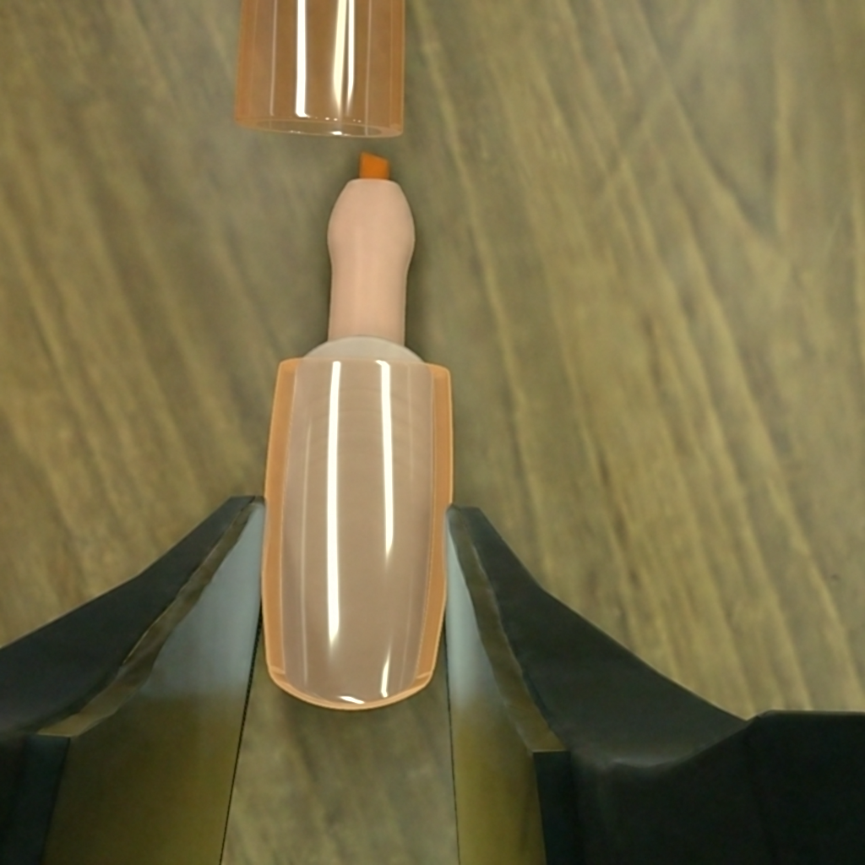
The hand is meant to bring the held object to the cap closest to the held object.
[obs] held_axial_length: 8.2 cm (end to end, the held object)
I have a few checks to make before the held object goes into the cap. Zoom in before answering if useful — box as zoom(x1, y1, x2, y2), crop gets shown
zoom(140, 40, 520, 420)
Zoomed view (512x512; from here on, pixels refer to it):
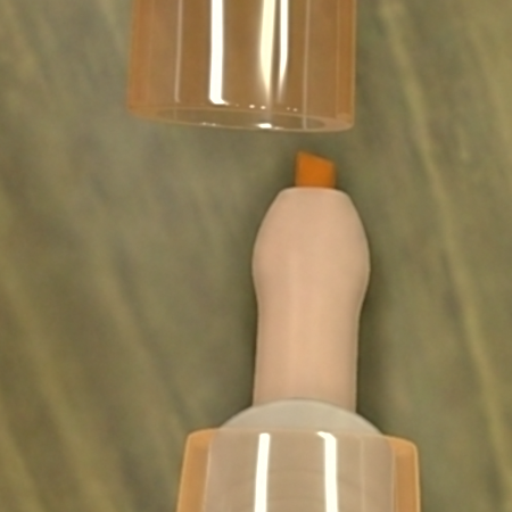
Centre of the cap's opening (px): (240, 119)
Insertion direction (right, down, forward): [0.05, -0.99, -0.14]
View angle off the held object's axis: 66°
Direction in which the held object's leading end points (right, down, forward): [0.03, -0.99, 0.14]
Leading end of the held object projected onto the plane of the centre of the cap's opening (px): (317, 126)
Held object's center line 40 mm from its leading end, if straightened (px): (300, 504)

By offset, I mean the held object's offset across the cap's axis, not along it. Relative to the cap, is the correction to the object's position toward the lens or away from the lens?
Toward the lens

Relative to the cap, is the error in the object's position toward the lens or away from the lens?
Away from the lens

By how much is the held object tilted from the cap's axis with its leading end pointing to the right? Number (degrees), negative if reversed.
1

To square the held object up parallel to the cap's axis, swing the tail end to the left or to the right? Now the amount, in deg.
Right, 1°

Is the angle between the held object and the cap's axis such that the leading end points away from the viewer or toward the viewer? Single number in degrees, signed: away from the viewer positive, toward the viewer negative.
16

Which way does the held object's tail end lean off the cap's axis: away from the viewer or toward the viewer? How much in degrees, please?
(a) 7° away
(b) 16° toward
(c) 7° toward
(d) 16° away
b

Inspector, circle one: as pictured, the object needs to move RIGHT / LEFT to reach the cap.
Left
